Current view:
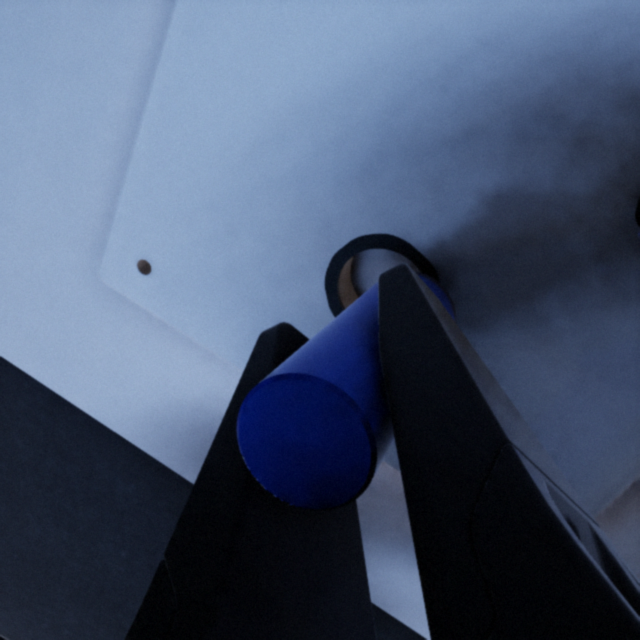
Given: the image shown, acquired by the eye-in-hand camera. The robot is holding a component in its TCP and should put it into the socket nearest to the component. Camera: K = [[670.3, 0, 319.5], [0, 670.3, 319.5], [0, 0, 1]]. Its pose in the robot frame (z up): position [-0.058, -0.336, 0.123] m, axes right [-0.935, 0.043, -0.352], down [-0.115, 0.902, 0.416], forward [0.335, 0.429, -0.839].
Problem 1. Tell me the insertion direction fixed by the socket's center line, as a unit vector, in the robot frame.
[0.00, 0.00, -1.00]
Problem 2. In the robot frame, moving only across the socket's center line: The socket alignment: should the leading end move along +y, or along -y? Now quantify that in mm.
2 mm -y
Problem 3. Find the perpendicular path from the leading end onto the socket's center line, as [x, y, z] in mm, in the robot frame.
[6.3, -1.6, 0.0]
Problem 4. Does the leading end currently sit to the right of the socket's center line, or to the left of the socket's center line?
right
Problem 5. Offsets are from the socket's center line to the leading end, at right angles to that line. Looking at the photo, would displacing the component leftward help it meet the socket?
Yes
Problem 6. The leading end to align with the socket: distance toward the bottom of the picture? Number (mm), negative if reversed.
-1
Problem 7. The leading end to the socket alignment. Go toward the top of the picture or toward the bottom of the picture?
up
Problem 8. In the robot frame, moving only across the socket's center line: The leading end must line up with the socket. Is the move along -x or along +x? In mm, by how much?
6 mm +x
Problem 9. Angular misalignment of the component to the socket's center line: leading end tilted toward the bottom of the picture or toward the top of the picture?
down
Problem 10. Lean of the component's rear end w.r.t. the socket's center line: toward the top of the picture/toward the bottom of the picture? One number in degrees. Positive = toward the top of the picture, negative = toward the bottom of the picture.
8.3
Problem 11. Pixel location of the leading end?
[409, 315]
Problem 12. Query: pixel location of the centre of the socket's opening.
[381, 293]
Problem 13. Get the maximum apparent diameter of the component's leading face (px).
94
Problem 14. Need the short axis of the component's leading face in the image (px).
87
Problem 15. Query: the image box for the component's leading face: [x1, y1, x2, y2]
[365, 270, 456, 359]
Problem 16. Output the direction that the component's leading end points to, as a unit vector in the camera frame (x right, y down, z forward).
[0.35, -0.28, 0.89]
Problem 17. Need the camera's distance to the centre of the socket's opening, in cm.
12.2 cm
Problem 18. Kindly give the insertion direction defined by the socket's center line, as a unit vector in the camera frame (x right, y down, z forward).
[0.35, -0.42, 0.84]
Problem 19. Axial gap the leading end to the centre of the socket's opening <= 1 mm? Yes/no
no
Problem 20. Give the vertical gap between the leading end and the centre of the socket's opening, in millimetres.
4
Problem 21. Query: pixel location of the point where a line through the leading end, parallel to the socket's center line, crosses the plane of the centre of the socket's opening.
[415, 305]
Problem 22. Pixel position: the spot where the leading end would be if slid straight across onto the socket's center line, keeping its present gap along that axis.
[374, 303]
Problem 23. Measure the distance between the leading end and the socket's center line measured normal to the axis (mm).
6
